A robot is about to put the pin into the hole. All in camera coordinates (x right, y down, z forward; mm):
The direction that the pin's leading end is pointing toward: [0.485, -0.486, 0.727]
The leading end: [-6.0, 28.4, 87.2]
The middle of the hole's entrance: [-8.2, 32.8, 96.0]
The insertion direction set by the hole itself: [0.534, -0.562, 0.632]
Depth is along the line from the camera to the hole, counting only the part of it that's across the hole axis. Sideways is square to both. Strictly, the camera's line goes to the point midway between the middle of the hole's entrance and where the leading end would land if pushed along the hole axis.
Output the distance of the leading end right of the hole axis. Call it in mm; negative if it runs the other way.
0.4
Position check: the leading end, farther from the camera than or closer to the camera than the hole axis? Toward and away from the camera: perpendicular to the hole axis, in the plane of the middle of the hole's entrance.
Closer
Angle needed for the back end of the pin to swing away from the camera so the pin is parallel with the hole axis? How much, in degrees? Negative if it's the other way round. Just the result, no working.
7.5
